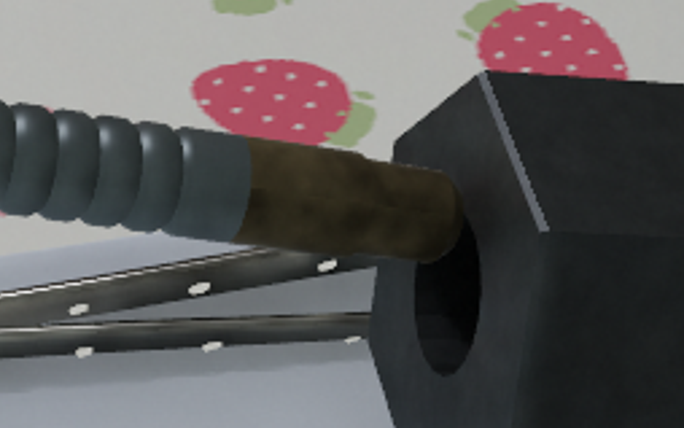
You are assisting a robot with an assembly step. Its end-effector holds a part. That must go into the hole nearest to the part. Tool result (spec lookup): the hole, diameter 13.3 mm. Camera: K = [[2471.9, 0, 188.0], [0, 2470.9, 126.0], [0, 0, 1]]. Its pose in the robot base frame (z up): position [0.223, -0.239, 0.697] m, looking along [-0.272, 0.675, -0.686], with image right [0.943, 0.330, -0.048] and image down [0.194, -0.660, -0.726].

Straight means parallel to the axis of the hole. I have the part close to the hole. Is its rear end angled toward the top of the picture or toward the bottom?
Top

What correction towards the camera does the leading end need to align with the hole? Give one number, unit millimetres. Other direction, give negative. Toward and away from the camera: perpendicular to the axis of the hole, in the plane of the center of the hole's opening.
-3.3

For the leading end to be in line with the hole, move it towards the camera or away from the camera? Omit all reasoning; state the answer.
away

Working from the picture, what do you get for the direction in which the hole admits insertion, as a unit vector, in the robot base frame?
[0.83, 0.47, -0.29]

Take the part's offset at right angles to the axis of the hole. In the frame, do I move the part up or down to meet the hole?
down

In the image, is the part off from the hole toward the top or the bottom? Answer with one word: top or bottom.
top

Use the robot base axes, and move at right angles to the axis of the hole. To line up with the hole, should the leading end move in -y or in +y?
-y

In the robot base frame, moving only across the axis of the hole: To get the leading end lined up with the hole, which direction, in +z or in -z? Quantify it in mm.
-z, 6.1 mm

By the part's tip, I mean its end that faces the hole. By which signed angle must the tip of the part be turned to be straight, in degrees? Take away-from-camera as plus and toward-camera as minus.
-2°

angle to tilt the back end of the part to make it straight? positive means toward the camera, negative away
-2°

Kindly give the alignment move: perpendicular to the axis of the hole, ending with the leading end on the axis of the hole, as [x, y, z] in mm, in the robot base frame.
[-0.8, -2.2, -6.1]
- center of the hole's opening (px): (446, 290)
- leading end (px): (449, 218)
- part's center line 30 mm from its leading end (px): (77, 167)
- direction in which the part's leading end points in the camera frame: [0.94, 0.14, 0.32]
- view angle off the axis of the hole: 67°
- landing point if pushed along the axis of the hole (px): (466, 219)
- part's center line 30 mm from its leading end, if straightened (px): (71, 199)
